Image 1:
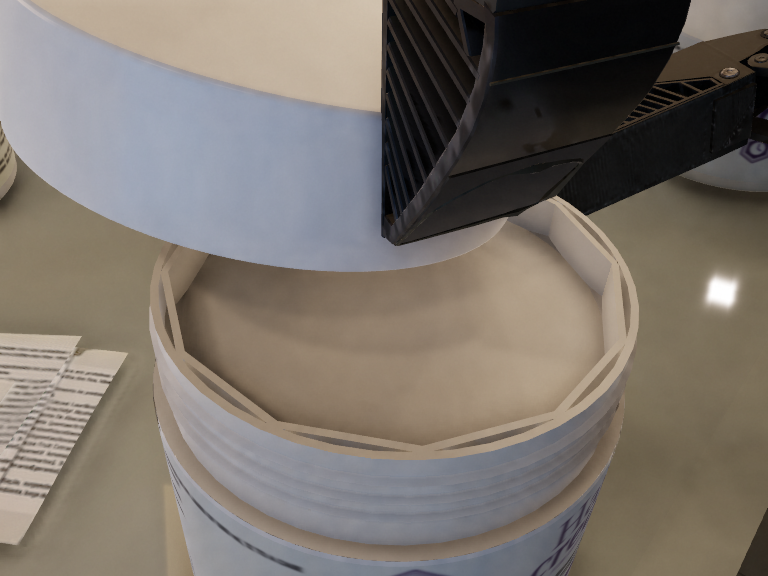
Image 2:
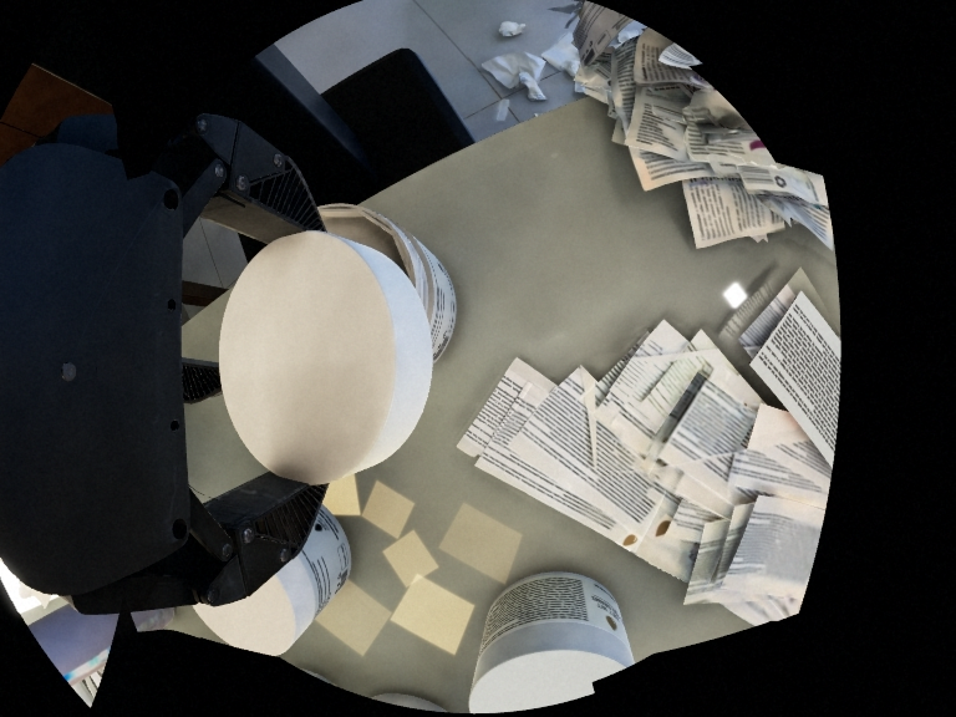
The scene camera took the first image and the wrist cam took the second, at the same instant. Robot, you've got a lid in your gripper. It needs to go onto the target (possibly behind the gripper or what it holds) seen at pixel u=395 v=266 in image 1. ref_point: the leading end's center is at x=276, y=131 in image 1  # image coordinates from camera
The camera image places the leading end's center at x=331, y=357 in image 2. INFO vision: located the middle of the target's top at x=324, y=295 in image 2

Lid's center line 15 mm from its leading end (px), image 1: x=288, y=60
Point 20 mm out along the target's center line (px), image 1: x=401, y=179
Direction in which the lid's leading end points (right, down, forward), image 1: [-0.24, 0.81, 0.54]
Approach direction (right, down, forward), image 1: [-0.04, 0.77, 0.63]
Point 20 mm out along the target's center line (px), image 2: x=303, y=289
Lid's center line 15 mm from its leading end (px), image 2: x=307, y=357
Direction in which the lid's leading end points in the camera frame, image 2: [0.35, -0.01, 0.94]
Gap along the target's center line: 17.5 mm
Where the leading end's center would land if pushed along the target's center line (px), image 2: x=348, y=356
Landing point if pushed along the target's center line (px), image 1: x=280, y=203

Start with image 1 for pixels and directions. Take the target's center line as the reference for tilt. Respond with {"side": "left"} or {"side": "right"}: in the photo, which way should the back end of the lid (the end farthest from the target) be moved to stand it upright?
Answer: {"side": "left"}

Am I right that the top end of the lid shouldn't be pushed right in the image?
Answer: Yes

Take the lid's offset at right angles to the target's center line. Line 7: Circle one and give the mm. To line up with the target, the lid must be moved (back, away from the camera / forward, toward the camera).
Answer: Forward, toward the camera, 22.6 mm

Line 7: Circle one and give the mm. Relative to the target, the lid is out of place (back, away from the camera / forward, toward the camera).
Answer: Back, away from the camera, 22.6 mm

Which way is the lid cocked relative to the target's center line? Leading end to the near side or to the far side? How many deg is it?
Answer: Near side, 5°

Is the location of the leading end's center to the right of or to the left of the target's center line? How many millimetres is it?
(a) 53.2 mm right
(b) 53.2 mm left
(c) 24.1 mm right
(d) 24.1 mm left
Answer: d

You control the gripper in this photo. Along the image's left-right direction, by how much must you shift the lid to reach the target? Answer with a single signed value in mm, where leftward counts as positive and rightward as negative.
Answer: -24.1 mm
